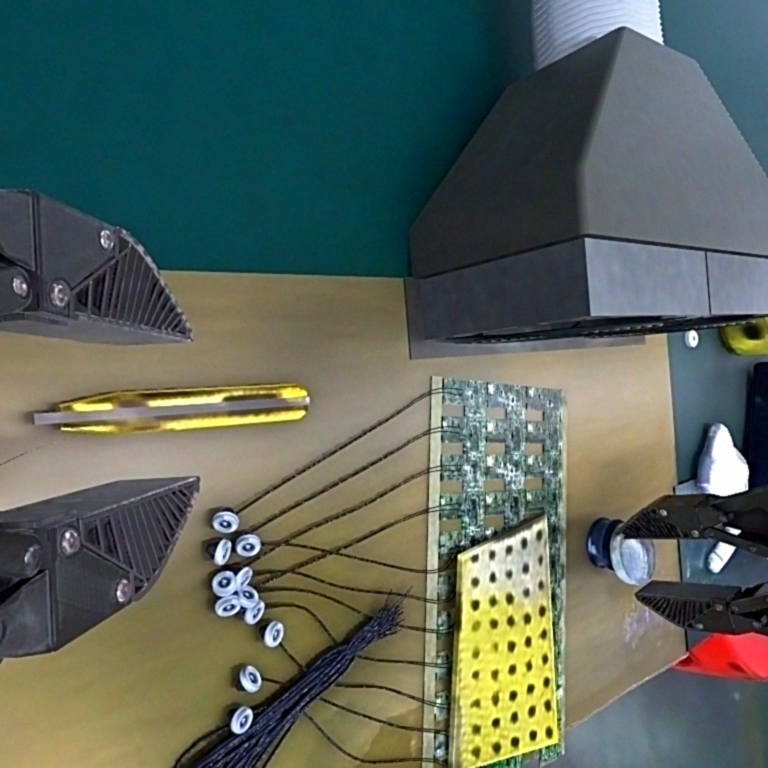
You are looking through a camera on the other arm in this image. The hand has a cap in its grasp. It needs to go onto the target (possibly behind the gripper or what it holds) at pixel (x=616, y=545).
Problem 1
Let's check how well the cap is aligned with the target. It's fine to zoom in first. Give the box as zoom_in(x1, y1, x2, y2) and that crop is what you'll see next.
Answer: zoom_in(590, 480, 700, 590)
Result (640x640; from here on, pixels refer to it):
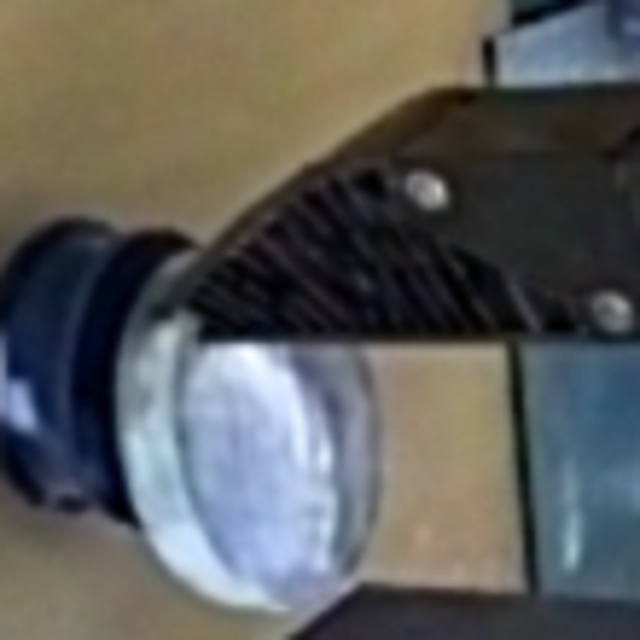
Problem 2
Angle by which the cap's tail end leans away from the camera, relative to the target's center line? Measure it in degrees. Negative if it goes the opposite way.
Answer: -4
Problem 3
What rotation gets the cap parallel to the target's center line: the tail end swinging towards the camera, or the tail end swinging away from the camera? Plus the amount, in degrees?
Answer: away, 4 deg
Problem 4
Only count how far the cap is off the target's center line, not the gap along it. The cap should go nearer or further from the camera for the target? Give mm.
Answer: Nearer, 2.2 mm.
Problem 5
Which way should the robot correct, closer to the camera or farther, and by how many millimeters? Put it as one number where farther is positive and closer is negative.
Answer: -2.2 mm
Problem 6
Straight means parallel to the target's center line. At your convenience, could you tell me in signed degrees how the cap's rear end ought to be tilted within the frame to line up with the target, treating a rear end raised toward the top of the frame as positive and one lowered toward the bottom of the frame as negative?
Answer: -9°
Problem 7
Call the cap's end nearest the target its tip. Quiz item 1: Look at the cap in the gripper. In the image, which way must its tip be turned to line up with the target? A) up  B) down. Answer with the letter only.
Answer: A
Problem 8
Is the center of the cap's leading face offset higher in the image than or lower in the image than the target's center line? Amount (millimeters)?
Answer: lower, 4.5 mm
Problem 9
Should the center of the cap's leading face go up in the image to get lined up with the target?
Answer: yes
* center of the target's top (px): (156, 378)
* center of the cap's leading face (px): (223, 425)
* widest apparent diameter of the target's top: 304 px
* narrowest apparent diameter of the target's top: 167 px
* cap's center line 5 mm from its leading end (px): (256, 425)
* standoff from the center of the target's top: 9.1 mm
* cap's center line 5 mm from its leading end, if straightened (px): (257, 431)
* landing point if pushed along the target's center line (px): (162, 413)
